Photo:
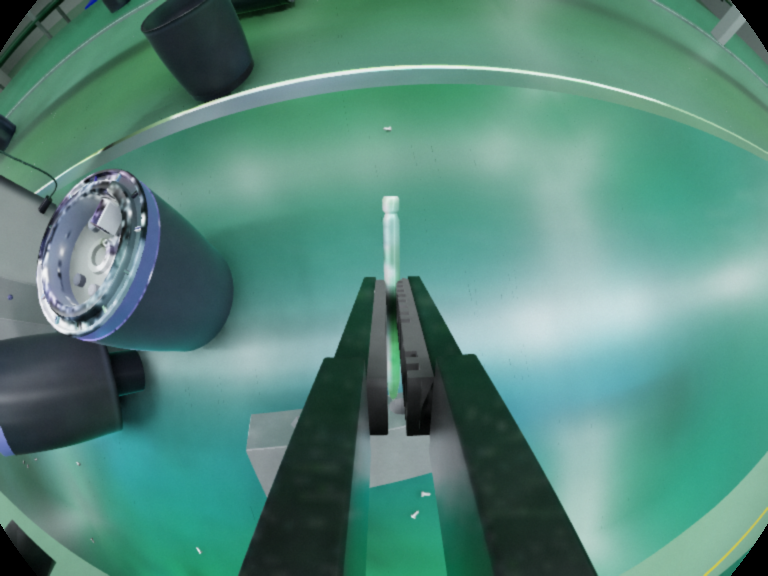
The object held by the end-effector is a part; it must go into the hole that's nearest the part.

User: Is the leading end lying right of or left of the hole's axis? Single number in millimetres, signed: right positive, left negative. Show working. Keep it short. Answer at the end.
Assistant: Leading end at (393,401), hole at (401,406)
Gap along the axis ≈ 0.9 mm
Pushed straight in, it lands at (393,403)
Its miss has a component of 8.5 px left
Scale that way ≈ 2.8 px/mm
Offset = 8.5 / 2.8 = 3.0 mm
=> -3.0
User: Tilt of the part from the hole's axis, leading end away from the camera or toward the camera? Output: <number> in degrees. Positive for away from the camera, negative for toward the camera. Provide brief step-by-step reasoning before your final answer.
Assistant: If it were straight, the part would be seen about 52° from end-on
It's seen about 52° from end-on
Its back end leans 52 - 52 = 0°
=> 0
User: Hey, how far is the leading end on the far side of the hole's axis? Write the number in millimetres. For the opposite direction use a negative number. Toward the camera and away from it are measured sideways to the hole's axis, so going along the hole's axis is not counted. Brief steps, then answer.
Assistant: Leading end at (393,401), hole at (401,406)
Gap along the axis ≈ 0.9 mm
Pushed straight in, it lands at (393,403)
Its miss has a component of 2.8 px away from the camera
Scale that way ≈ 1.7 px/mm
Offset = 2.8 / 1.7 = 1.6 mm
=> 1.6
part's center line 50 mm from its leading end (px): (391,263)
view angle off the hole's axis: 51 degrees
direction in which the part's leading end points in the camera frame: [0.02, 0.96, 0.29]
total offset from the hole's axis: 3.4 mm
